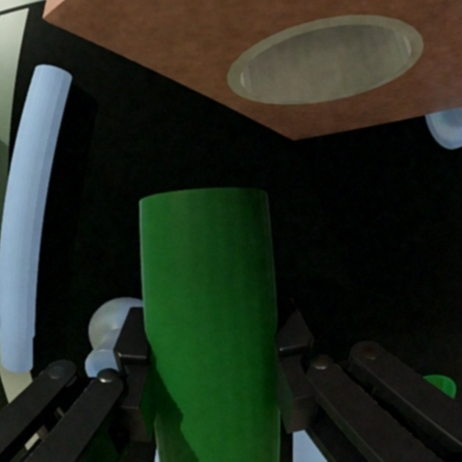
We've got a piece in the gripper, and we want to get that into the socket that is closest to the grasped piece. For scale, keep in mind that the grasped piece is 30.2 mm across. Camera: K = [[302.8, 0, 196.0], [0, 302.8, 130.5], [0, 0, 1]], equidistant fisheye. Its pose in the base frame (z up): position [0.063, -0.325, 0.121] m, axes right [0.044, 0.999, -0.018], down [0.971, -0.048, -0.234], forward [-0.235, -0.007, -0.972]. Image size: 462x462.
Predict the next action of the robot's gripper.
Swing the piece's back end 8° to the far side, pivoting on its leading end. Move the piece 30 mm right and 17 mm to the near side. Then slide it straight in.

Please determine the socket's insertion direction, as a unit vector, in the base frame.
[-1.00, -0.02, 0.00]

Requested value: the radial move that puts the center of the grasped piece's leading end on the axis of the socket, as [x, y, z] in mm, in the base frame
[-0.5, 25.6, 22.5]

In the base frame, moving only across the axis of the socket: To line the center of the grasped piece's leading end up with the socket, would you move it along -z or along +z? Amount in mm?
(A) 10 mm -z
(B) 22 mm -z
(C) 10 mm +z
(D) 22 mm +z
D

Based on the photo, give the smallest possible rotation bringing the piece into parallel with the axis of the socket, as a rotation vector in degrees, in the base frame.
[0, 8, 0]
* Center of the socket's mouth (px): (327, 71)
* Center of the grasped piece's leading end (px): (203, 200)
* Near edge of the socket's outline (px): (347, 24)
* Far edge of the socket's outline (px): (315, 99)
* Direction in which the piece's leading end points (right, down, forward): [-0.06, -0.93, 0.37]
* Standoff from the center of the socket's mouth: 22 mm
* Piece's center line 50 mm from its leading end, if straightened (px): (215, 382)
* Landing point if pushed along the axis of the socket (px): (197, 113)
